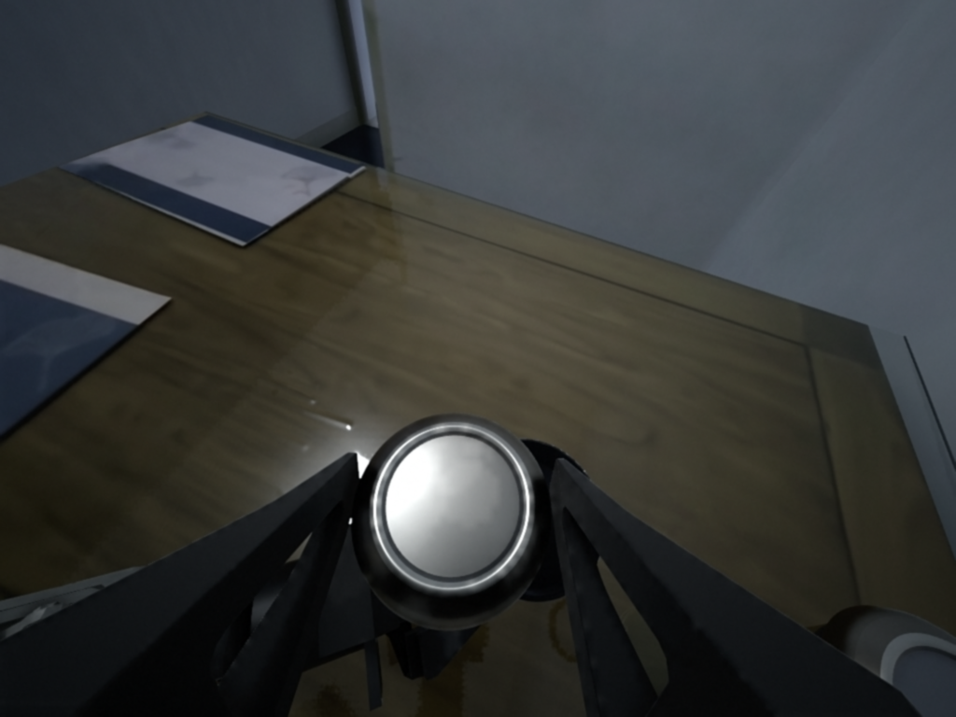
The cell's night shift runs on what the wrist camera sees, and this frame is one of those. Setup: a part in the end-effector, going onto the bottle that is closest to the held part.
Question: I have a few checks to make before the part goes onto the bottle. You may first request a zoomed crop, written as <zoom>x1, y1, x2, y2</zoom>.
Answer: <zoom>240, 227, 730, 717</zoom>
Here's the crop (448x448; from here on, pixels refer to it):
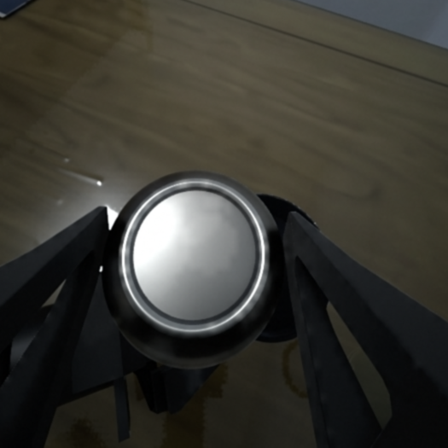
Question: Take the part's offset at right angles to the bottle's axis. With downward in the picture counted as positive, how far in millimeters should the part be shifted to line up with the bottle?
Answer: -4 mm
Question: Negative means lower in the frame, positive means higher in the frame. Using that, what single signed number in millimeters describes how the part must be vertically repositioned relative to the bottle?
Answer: +4 mm
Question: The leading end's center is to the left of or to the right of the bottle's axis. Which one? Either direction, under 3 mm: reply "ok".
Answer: Left
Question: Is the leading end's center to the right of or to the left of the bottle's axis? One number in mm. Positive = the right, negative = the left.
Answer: -31
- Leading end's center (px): [195, 255]
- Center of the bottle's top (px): [265, 258]
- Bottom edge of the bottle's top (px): [273, 344]
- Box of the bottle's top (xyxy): [197, 193, 333, 342]
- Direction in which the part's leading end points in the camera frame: [-0.06, 0.59, 0.81]
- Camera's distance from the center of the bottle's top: 14.5 cm
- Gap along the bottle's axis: 20 mm
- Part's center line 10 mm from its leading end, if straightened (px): [195, 249]
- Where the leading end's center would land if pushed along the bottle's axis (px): [194, 266]
